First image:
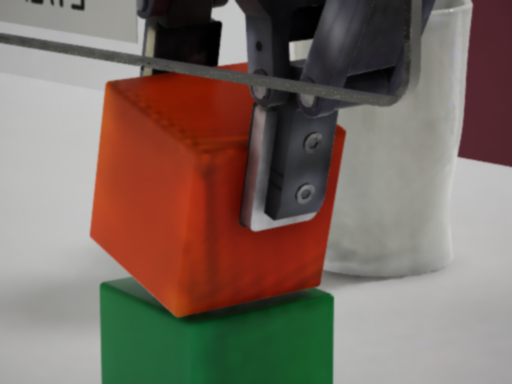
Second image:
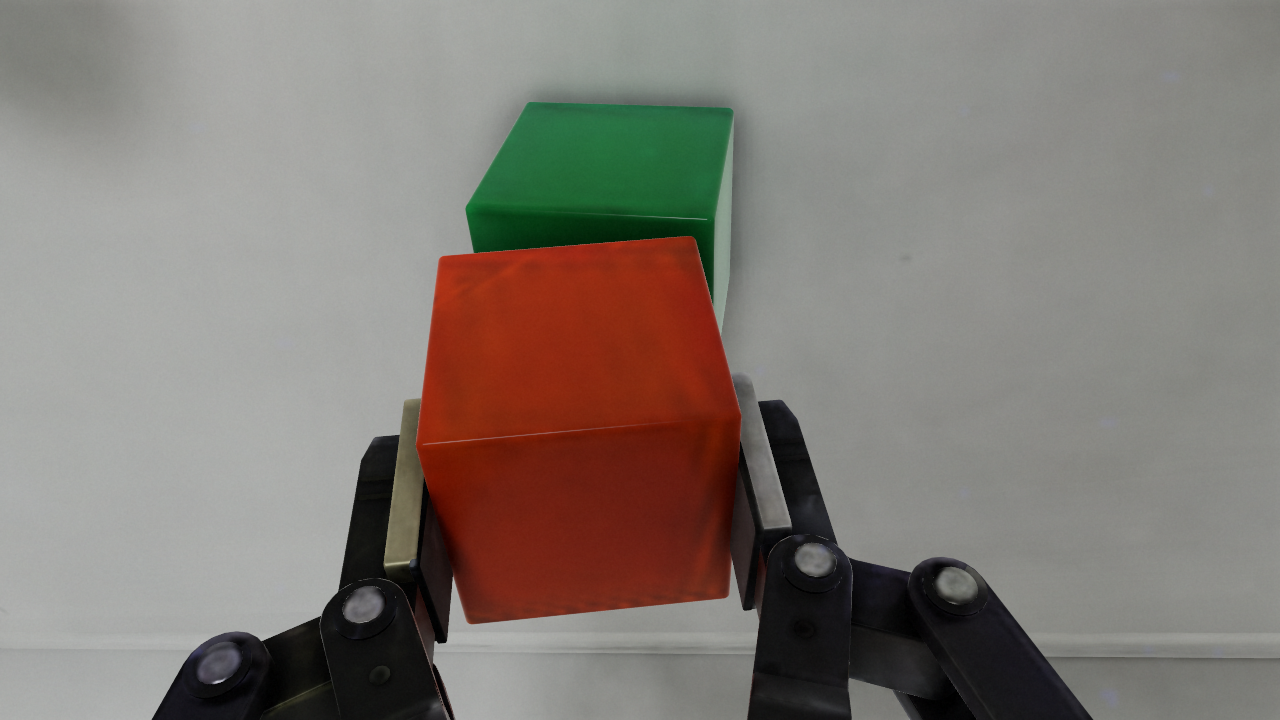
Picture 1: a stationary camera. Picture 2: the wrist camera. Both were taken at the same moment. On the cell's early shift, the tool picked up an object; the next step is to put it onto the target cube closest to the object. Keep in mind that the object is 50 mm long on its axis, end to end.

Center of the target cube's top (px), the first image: [215, 287]
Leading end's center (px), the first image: [203, 262]
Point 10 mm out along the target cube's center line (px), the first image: [215, 254]
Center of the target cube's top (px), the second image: [594, 311]
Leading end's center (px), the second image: [577, 340]
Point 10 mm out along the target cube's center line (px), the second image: [585, 341]
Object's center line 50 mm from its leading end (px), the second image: [590, 532]
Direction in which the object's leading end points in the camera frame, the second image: [-0.10, -0.66, 0.75]
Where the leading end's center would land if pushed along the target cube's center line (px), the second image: [584, 319]
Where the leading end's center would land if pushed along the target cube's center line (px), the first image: [204, 286]

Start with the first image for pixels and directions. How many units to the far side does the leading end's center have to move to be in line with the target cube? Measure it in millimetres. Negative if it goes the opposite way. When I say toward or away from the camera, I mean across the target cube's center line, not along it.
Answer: -1

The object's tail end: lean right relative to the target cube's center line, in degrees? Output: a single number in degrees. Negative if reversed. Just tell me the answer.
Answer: 7

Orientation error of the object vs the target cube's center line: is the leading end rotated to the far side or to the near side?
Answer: Far side

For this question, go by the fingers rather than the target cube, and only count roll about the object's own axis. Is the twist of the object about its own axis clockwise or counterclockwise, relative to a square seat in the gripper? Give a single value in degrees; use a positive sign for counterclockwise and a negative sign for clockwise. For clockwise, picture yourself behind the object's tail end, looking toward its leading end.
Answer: 0

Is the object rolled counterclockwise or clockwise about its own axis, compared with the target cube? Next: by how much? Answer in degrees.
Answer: Clockwise, 1°

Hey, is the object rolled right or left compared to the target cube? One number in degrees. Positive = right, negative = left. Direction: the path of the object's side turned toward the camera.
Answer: -1

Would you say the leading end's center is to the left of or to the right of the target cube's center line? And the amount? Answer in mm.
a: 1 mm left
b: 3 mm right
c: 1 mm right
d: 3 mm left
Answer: d

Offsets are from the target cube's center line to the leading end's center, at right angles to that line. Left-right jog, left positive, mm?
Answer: -3 mm
